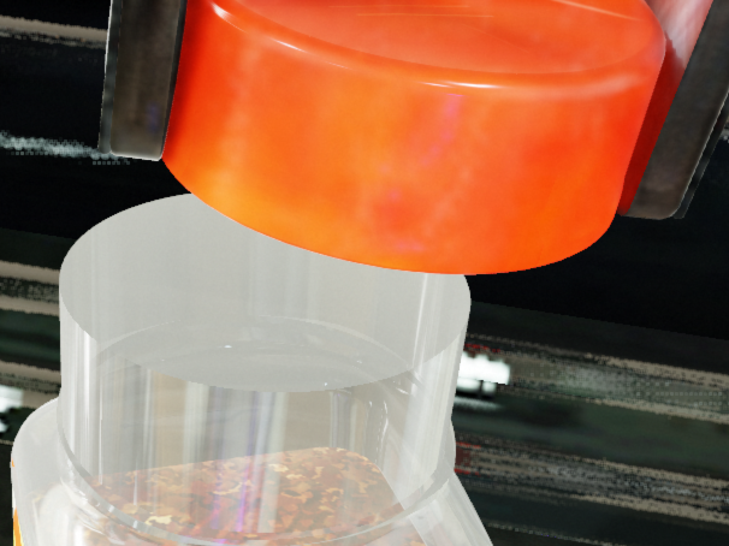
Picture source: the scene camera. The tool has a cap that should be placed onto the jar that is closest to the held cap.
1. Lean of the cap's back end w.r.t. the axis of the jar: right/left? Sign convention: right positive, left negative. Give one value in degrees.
+5
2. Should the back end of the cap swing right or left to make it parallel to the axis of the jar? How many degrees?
Left, 5 degrees
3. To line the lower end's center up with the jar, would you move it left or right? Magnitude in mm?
Left, 12.9 mm
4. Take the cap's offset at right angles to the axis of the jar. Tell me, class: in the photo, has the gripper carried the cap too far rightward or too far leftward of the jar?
It has carried it too far rightward.
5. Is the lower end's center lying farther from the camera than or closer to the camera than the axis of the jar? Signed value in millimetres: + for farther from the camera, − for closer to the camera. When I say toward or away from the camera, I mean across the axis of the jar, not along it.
+5.4
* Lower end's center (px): (385, 160)
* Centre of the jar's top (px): (266, 278)
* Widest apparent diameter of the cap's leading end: 468 px
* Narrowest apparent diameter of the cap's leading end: 193 px
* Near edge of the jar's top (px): (248, 389)
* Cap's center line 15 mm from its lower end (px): (410, 40)
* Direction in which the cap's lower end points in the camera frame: [-0.15, 0.80, 0.58]
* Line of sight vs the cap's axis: 66 degrees
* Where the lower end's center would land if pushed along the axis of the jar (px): (372, 268)
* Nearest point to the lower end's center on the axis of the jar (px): (274, 169)
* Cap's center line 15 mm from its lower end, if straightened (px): (399, 38)
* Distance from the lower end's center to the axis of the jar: 14.0 mm
